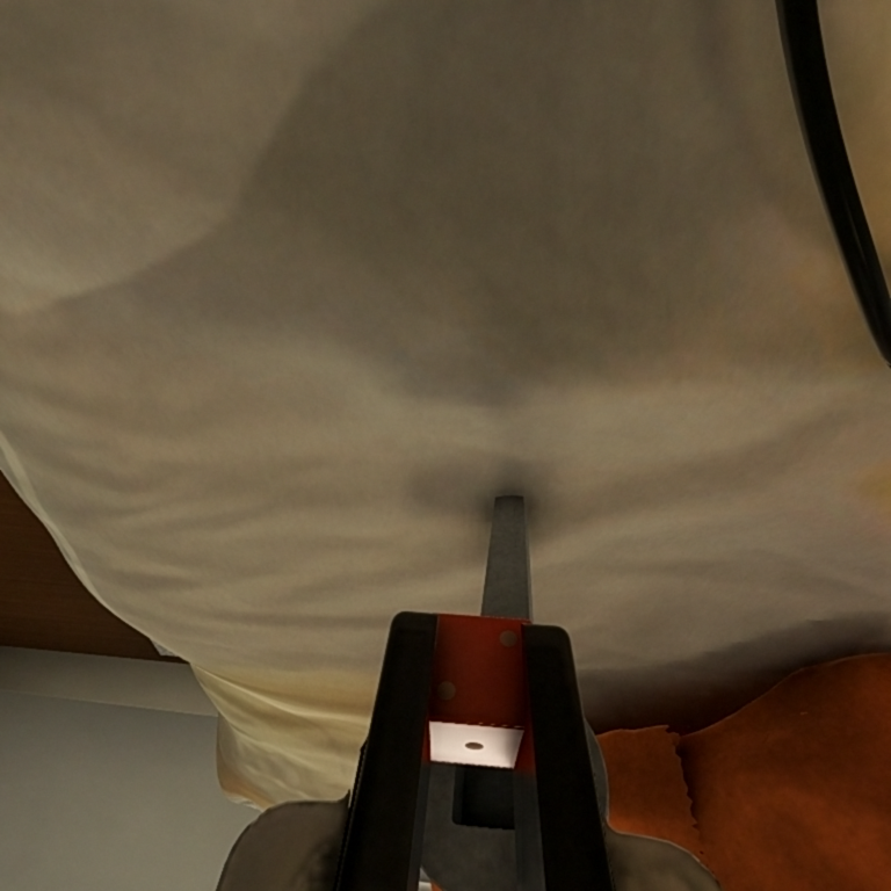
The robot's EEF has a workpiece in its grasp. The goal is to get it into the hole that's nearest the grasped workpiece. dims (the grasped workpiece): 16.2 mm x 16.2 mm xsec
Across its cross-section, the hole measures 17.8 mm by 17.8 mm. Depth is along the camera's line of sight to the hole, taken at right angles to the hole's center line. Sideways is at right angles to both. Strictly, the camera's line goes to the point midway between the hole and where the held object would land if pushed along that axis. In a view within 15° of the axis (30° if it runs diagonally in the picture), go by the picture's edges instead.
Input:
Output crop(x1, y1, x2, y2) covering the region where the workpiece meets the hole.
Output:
crop(310, 570, 580, 840)
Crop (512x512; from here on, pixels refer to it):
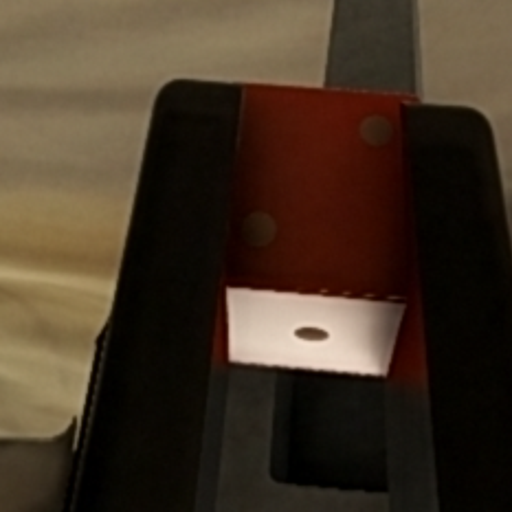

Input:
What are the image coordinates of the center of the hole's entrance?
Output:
(357, 390)

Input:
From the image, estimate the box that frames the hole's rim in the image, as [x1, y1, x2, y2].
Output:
[266, 297, 444, 498]

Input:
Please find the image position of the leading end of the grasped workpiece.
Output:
(313, 271)

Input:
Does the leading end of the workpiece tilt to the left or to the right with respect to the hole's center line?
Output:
Left

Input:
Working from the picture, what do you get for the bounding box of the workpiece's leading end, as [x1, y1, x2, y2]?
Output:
[208, 174, 410, 384]

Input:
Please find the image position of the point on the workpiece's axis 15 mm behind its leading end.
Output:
(319, 185)

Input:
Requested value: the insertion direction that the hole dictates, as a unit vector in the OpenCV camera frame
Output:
[0.20, 0.70, 0.68]

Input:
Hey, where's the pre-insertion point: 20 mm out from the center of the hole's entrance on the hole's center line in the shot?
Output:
(329, 325)

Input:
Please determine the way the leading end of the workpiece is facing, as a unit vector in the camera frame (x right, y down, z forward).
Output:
[0.01, 0.75, 0.66]

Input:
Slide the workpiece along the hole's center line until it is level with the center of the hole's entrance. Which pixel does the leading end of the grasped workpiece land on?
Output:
(363, 388)

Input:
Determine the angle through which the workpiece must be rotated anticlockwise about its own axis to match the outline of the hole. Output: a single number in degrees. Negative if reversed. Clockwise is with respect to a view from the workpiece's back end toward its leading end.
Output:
-1.7

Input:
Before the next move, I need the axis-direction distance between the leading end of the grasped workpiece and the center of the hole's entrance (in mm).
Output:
33.0 mm

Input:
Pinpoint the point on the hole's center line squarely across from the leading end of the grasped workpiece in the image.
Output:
(306, 273)
